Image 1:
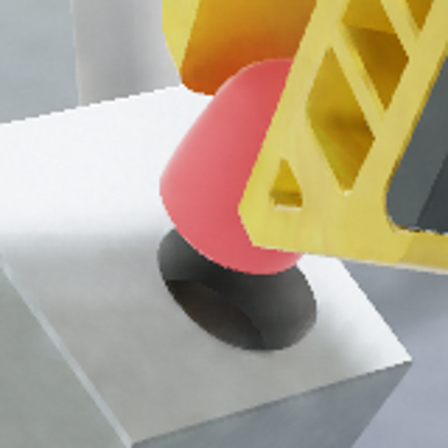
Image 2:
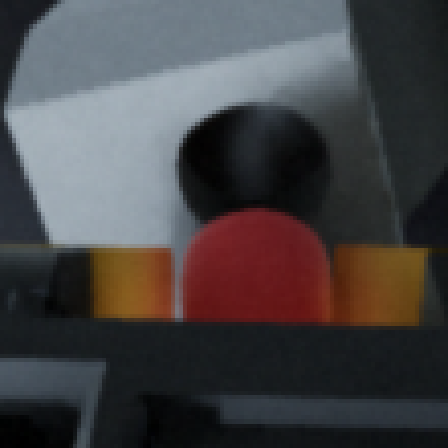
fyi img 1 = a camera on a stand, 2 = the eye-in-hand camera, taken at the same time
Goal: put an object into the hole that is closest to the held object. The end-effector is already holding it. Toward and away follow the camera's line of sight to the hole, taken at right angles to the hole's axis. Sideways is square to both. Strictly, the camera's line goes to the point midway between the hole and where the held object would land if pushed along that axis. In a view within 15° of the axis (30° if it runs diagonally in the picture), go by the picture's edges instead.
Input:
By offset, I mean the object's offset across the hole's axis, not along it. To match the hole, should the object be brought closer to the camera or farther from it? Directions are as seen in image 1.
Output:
Farther

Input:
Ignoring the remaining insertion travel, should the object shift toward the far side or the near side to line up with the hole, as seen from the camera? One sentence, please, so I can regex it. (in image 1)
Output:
It should shift toward the far side.

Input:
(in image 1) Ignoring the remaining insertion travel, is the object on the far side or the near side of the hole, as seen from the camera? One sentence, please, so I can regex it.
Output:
It is on the near side.

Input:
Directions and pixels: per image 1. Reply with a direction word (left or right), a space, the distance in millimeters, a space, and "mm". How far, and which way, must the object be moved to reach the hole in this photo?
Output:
right 4.3 mm
